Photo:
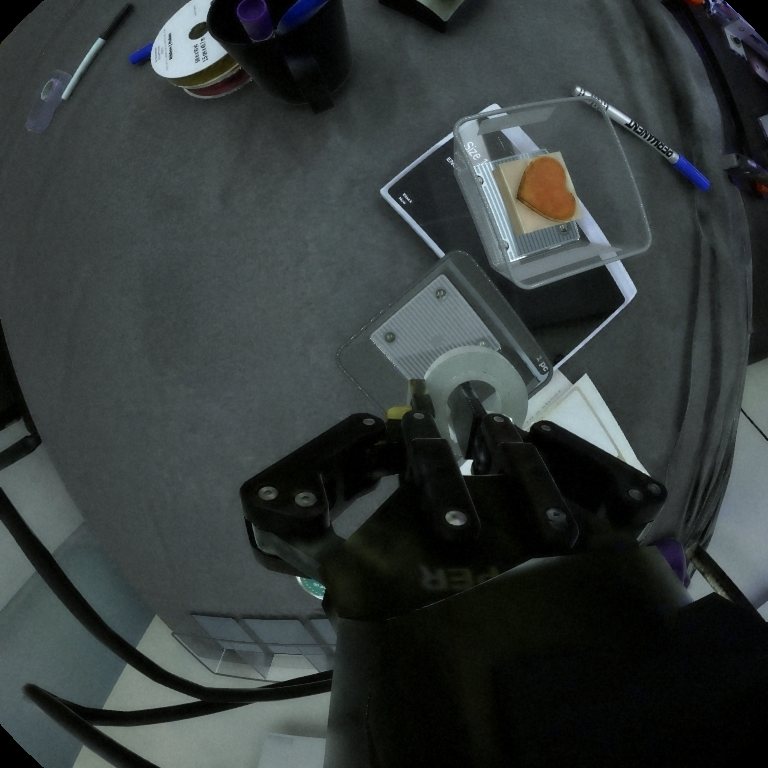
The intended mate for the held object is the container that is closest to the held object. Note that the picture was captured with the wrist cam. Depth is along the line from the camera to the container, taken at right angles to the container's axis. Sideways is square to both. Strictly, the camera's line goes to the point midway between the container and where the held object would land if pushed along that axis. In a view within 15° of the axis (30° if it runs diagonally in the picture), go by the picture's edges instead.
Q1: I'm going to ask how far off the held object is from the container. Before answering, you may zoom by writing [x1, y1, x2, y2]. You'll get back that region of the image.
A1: [190, 160, 630, 600]
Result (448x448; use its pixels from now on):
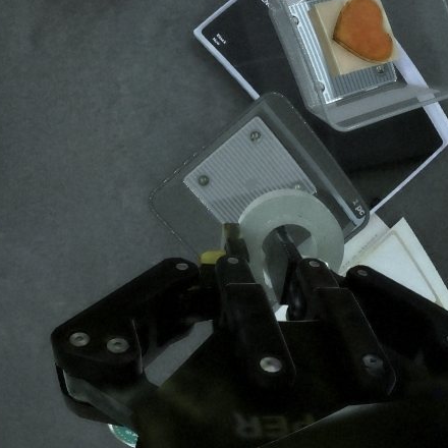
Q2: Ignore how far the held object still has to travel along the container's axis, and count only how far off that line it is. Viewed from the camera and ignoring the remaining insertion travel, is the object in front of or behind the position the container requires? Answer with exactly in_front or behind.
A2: behind
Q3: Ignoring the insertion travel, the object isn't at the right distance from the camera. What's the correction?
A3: Bring it closer to the camera.
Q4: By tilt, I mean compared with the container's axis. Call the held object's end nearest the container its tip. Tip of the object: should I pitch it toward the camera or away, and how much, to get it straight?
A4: Toward, 5°
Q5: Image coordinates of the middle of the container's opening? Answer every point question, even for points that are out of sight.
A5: (264, 209)
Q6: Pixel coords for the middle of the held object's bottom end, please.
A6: (286, 239)
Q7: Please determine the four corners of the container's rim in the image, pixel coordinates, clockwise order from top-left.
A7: (145, 201), (275, 89), (371, 218), (251, 312)
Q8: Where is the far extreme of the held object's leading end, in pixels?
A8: (306, 281)
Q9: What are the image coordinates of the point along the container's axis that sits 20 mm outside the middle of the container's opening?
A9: (269, 219)
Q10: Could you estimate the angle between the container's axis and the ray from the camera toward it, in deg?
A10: 17
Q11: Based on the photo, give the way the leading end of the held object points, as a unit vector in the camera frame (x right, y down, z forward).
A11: [0.15, -0.27, 0.95]
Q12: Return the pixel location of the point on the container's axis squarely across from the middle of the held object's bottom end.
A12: (269, 220)
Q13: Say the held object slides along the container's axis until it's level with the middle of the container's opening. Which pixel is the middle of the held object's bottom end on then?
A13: (279, 227)
